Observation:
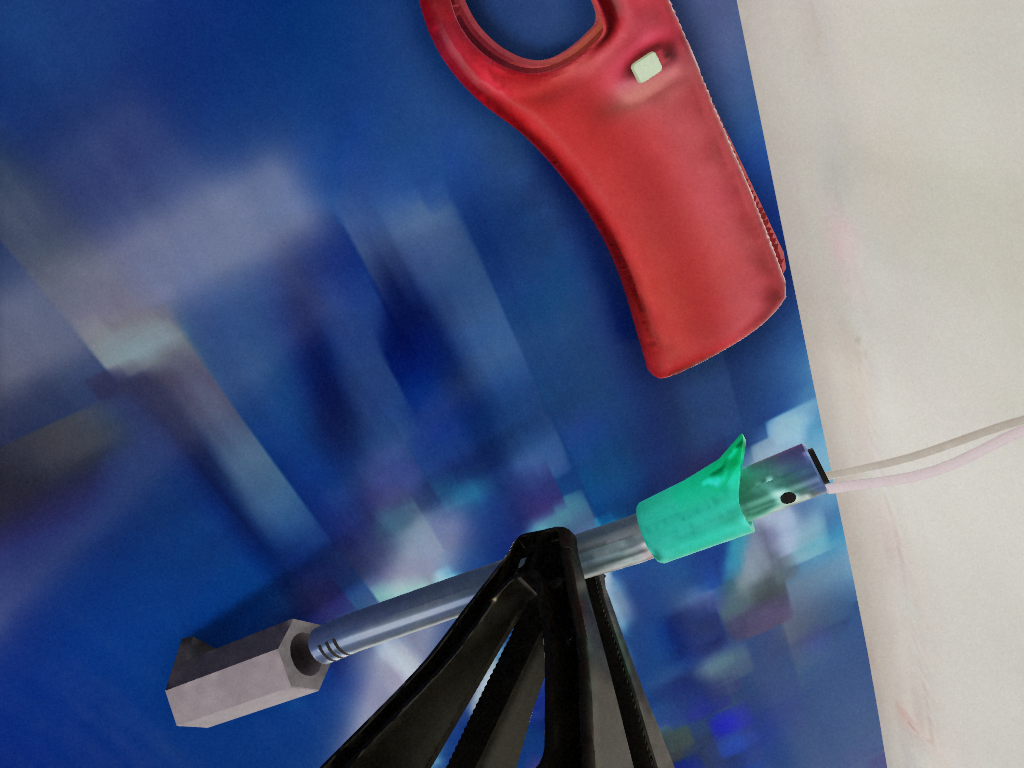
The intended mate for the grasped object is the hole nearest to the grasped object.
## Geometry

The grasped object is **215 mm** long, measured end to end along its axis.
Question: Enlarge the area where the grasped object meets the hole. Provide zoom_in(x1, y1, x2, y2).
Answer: zoom_in(200, 520, 420, 740)
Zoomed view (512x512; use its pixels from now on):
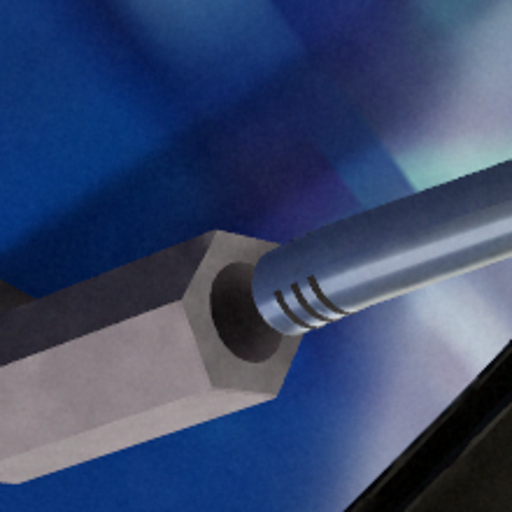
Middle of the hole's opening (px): (247, 312)
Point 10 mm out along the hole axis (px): (310, 289)
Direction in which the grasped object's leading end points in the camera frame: [-0.85, 0.41, 0.35]
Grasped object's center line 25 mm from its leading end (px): (448, 233)

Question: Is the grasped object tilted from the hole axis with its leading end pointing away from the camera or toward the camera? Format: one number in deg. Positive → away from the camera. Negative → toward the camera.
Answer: 0

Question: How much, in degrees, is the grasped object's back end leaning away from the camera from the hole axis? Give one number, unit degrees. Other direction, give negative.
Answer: 0
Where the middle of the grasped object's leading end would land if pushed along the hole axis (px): (218, 316)
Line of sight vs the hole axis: 46°
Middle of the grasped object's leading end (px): (277, 295)

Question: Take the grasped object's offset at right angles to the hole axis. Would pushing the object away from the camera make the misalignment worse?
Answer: No

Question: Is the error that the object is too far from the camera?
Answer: No
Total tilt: 0°
